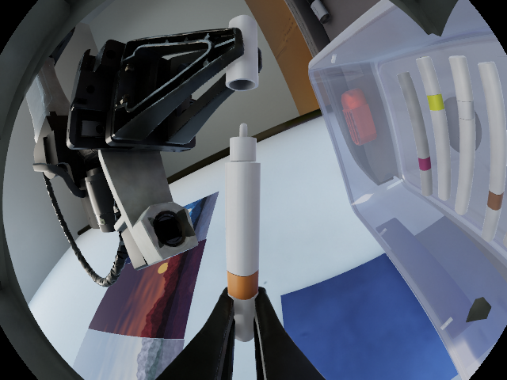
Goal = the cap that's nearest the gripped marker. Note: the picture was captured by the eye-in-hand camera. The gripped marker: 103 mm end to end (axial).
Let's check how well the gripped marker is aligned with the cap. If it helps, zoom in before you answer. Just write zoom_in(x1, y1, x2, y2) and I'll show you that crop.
zoom_in(140, 10, 330, 200)
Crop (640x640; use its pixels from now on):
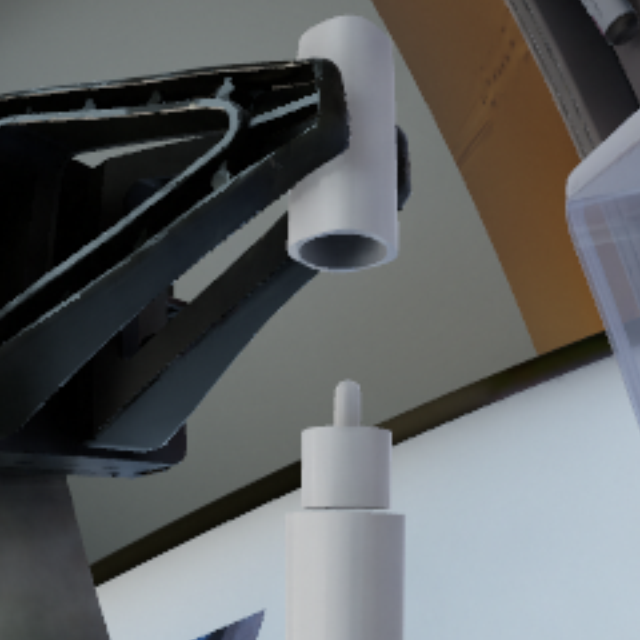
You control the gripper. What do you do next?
Move the gripped marker 1 mm left and 2 mm away from the camera. Then guide it straight in.
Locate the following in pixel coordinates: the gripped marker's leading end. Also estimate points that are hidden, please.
[348, 380]
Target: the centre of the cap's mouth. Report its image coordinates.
[343, 252]
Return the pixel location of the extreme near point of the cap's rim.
[343, 233]
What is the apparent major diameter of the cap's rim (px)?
89 px
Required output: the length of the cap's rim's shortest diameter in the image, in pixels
35 px
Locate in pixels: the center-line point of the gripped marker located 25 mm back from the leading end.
[345, 594]
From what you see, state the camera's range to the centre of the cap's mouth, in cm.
8.7 cm
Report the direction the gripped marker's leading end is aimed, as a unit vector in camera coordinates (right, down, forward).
[0.01, -0.99, -0.10]
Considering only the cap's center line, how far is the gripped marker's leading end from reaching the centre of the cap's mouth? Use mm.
18 mm
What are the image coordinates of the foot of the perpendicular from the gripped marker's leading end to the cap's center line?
[343, 385]
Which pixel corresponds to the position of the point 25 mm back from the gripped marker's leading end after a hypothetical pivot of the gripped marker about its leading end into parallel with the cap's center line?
[349, 594]
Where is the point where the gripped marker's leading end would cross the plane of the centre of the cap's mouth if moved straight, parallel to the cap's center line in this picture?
[348, 244]
